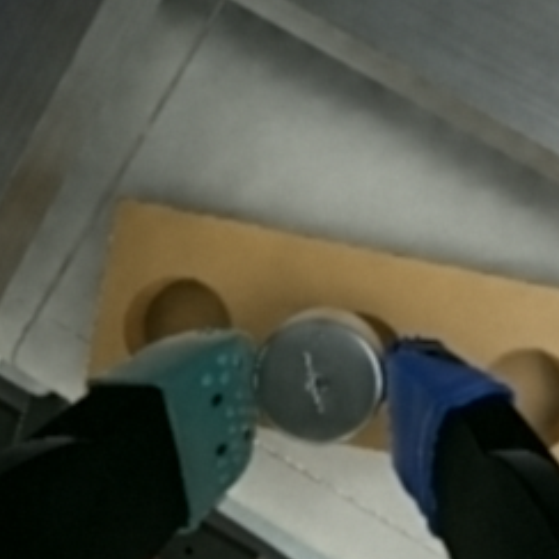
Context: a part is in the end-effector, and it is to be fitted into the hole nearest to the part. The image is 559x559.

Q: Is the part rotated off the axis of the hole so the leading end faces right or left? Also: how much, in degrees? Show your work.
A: Leading end at (326, 366)
20 mm back along its center line: (314, 390)
If it were straight, that would be at (314, 377)
The difference has a component of 0.1 px left
At about 5.73 px/mm, that's 0.1 / 5.73 = 0.0 mm
Its rear end leans asin(0.0 / 20) = 0° that way
Answer: 0 degrees
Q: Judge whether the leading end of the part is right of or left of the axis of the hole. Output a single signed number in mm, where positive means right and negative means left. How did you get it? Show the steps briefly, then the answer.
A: Leading end at (326, 366), hole at (353, 365)
Gap along the axis ≈ 18.7 mm
Pushed straight in, it lands at (334, 358)
Its miss has a component of 18.8 px left
Scale that way ≈ 4.22 px/mm
Offset = 18.8 / 4.22 = 4.5 mm
Answer: -4.5
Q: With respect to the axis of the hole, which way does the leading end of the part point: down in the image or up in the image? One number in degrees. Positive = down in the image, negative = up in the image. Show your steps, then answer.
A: Leading end at (326, 366)
20 mm back along its center line: (314, 390)
If it were straight, that would be at (314, 377)
The difference has a component of 12.8 px down in the image
At about 5.69 px/mm, that's 12.8 / 5.69 = 2.2 mm
Its rear end leans asin(2.2 / 20) = 6° that way, so its leading end points up in the image
Answer: -6
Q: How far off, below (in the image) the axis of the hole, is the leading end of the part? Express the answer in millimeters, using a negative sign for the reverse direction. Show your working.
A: Leading end at (326, 366), hole at (353, 365)
Gap along the axis ≈ 18.7 mm
Pushed straight in, it lands at (334, 358)
Its miss has a component of 7.8 px up in the image
Scale that way ≈ 4.21 px/mm
Offset = 7.8 / 4.21 = 1.9 mm
Answer: -1.9
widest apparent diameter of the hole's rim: 109 px
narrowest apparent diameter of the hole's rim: 107 px
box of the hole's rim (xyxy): [299, 311, 407, 419]
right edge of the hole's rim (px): (407, 365)
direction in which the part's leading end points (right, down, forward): [-0.01, -0.15, 0.99]
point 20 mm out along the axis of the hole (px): (347, 375)
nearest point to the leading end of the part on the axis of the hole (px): (348, 375)
